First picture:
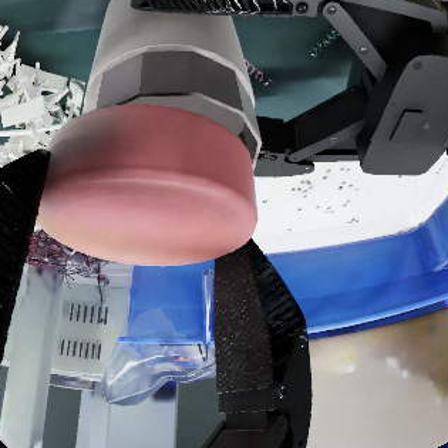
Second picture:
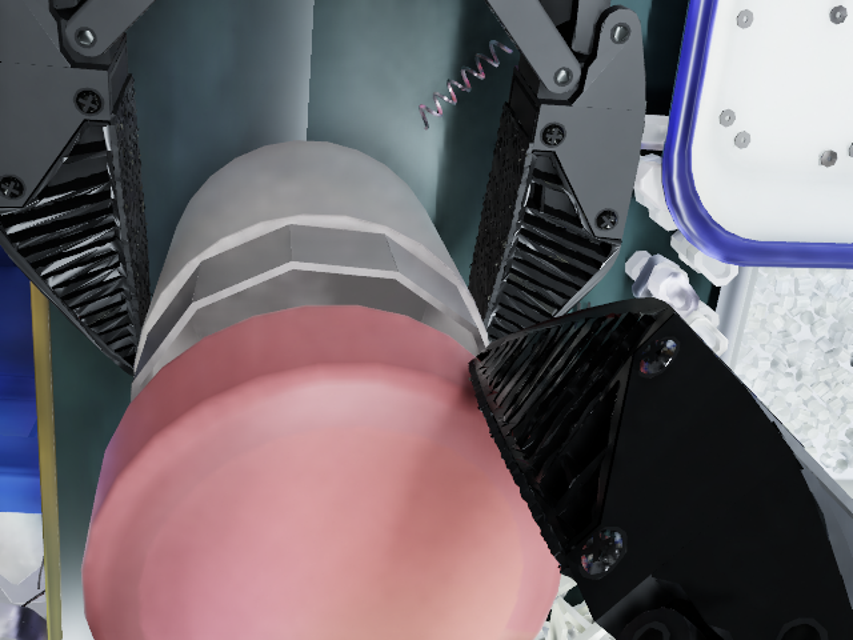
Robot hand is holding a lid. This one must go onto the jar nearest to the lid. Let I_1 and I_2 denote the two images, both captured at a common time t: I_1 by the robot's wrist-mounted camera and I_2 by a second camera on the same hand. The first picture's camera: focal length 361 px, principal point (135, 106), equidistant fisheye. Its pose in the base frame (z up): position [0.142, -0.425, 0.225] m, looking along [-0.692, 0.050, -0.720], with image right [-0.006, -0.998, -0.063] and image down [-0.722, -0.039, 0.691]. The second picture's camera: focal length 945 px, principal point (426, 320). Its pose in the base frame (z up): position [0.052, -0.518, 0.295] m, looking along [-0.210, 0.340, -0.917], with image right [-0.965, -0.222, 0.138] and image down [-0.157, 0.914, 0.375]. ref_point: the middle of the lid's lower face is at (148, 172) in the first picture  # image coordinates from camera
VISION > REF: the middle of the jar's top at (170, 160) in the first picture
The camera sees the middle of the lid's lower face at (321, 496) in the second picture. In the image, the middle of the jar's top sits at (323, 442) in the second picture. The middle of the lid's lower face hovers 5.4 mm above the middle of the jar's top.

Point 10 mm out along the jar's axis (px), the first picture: (169, 181)
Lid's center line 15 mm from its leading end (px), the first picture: (145, 206)
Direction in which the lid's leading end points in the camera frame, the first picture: [0.09, -0.74, 0.67]
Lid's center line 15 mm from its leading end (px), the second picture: (330, 546)
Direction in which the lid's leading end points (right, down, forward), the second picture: [-0.20, -0.41, 0.89]
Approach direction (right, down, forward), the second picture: [-0.14, -0.38, 0.92]
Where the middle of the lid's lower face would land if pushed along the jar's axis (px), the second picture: (320, 481)
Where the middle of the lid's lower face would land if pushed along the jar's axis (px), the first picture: (148, 161)
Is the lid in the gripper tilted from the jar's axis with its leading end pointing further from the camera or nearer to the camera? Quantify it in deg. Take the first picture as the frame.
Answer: 4° nearer
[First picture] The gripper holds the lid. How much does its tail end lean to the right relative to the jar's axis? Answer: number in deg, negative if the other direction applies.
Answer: -2
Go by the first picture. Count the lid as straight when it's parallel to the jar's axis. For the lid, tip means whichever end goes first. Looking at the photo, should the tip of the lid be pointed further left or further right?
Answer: It should be pointed further left.
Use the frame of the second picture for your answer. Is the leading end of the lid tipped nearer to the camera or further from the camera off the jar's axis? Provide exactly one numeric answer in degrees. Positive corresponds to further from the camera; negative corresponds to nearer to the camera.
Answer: -2
